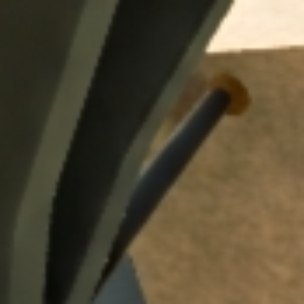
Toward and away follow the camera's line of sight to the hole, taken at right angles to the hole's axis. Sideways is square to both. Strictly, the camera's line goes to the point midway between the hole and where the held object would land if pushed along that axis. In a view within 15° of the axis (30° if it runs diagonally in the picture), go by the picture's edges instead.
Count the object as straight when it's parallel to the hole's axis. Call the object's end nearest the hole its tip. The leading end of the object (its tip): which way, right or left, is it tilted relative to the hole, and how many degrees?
Right, 1.9°
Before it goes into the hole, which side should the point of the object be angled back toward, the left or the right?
It should be angled back toward the left.
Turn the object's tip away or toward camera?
toward
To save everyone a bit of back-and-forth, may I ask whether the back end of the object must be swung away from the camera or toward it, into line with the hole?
Away
